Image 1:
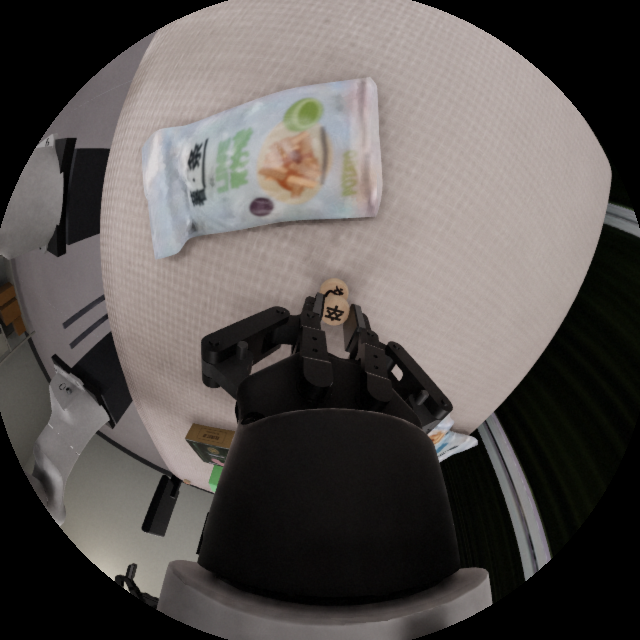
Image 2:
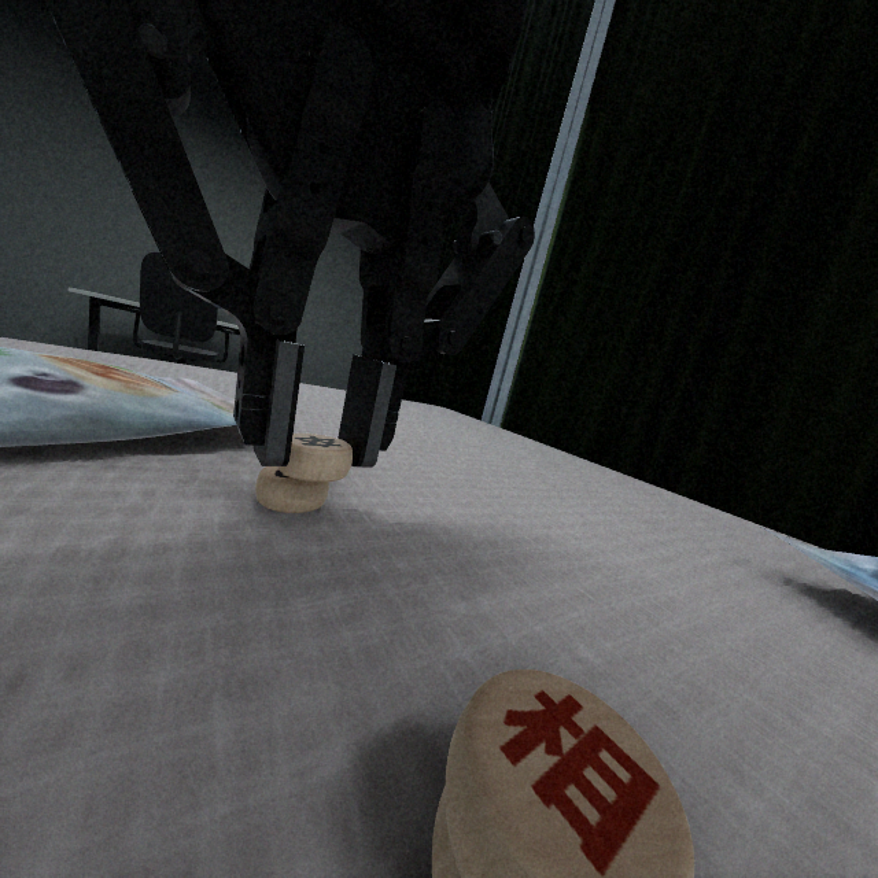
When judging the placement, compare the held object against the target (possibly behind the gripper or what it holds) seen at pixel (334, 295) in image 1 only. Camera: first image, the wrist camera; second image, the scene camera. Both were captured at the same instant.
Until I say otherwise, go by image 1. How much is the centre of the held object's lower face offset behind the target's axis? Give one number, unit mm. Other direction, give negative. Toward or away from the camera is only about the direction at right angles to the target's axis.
9.2

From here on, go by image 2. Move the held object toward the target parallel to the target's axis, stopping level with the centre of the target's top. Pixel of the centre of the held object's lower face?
[311, 481]

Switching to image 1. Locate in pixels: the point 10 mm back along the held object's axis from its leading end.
[334, 312]

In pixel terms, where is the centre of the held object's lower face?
[334, 307]

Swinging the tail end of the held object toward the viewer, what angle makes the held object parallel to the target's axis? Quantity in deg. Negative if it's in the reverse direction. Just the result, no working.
-1

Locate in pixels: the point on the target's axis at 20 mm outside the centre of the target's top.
[334, 305]

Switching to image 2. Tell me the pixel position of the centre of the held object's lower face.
[313, 471]

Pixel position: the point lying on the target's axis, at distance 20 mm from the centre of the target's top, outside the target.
[304, 419]

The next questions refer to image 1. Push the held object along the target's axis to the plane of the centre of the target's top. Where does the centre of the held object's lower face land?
[334, 305]

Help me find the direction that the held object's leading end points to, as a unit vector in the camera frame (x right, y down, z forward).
[0.05, -0.48, 0.88]

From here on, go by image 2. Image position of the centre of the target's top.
[295, 472]

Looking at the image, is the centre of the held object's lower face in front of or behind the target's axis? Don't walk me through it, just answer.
in front
